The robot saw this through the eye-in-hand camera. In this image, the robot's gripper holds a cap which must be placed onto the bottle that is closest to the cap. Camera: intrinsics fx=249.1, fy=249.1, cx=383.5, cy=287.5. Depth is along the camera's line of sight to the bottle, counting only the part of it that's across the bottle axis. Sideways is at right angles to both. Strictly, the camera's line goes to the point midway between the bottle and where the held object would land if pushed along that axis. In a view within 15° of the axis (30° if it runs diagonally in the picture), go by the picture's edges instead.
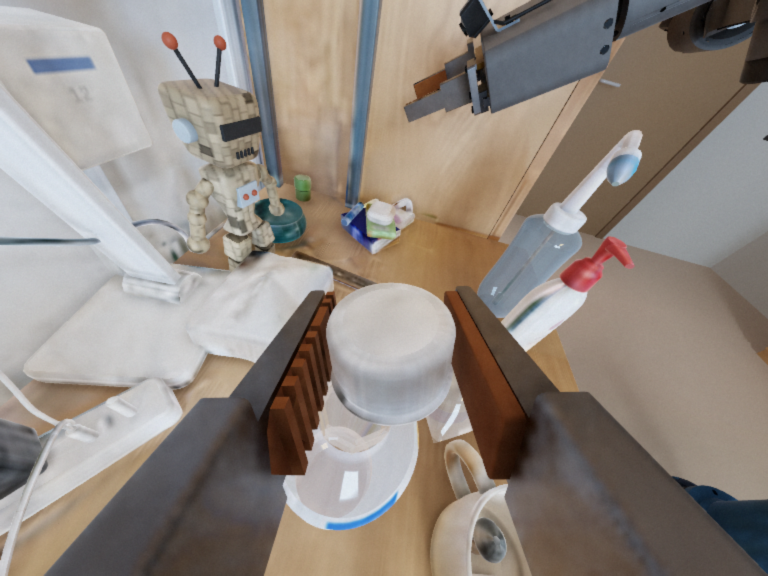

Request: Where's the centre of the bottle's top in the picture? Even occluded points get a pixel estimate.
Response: (359, 397)

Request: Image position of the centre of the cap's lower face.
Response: (390, 365)

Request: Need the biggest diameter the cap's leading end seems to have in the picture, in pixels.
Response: 120 px

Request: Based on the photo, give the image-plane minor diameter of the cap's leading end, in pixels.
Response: 104 px

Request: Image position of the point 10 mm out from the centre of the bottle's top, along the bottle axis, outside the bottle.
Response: (363, 385)

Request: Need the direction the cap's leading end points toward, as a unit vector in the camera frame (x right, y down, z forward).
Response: [0.02, 0.80, 0.61]

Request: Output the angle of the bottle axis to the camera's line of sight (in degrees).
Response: 19°

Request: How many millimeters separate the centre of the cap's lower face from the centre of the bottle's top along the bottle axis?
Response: 18.0 mm

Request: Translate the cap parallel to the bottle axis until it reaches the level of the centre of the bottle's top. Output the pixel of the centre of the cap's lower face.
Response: (378, 390)

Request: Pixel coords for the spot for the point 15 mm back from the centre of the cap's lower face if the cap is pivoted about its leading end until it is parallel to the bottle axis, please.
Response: (405, 334)

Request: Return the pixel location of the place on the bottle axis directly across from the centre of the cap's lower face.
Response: (367, 372)

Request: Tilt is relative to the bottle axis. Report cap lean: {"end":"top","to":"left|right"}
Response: {"end":"top","to":"left"}

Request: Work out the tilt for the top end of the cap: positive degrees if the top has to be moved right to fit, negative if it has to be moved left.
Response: +15°

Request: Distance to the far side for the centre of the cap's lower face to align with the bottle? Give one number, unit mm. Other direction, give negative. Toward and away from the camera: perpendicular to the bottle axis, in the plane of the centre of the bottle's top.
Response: -4.4

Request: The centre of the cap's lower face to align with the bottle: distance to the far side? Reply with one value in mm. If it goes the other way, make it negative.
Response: -4.4

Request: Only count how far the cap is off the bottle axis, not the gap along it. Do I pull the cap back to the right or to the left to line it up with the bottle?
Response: left

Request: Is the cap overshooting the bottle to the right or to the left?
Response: right

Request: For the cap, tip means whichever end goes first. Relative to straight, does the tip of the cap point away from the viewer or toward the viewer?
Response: toward

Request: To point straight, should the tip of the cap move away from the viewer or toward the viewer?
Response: away
